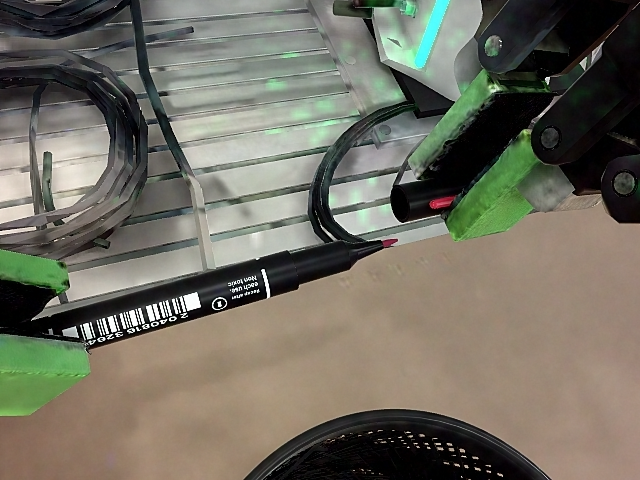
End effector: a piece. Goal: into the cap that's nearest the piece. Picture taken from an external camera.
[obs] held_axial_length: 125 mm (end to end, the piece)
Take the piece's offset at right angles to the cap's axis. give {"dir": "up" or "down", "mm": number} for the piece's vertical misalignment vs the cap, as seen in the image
{"dir": "down", "mm": 10}
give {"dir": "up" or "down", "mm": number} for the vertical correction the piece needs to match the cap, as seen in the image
{"dir": "up", "mm": 10}
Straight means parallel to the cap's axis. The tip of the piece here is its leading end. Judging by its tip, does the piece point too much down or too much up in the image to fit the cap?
up
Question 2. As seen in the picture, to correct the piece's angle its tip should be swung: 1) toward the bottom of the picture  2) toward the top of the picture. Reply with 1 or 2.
1
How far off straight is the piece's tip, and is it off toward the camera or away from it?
5°, toward the camera
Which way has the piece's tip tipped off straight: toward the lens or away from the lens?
Toward the lens, by 5°.
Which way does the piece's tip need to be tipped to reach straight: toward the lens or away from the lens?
Away from the lens, by 5°.
